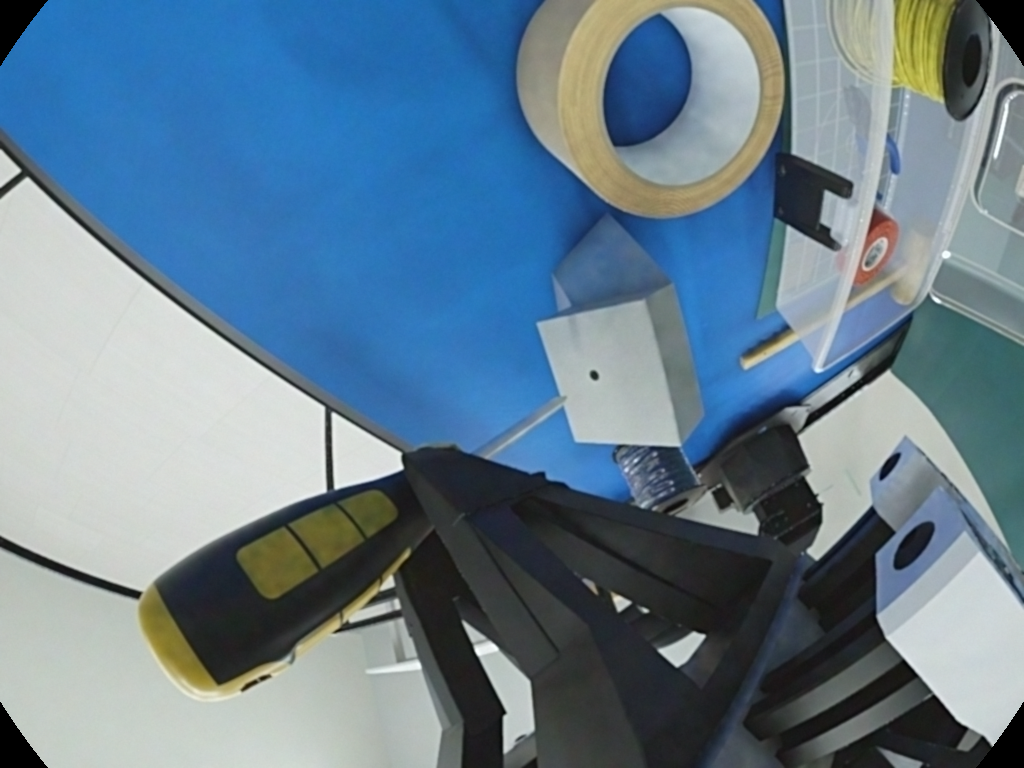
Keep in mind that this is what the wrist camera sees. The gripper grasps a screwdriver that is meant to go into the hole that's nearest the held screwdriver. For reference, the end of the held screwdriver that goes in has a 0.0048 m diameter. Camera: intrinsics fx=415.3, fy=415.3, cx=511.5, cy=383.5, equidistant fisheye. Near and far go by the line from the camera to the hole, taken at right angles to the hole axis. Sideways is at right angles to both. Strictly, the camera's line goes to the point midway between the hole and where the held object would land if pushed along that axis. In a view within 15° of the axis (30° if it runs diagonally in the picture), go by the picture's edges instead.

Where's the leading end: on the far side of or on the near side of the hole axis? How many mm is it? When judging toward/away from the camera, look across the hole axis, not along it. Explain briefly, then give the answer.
Leading end at (566, 397), hole at (594, 375)
Gap along the axis ≈ 20.0 mm
Pushed straight in, it lands at (591, 379)
Its miss has a component of 4.3 px to the far side
Scale that way ≈ 1.61 px/mm
Offset = 4.3 / 1.61 = 2.7 mm
Answer: Far side, 2.7 mm
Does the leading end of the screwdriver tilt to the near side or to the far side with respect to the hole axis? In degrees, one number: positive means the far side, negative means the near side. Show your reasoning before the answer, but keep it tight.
If it were straight, the screwdriver would be seen about 46° from end-on
It's seen about 28° from end-on
Its rear end leans 46 - 28 = 18° to the near side, so its leading end points to the far side
Answer: +18
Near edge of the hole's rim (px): (598, 372)
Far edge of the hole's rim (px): (590, 378)
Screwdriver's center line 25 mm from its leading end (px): (540, 415)
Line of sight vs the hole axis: 41 deg
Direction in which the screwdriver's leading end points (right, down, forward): [0.50, -0.25, 0.83]
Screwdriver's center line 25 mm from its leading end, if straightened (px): (527, 423)
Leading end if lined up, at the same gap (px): (568, 393)
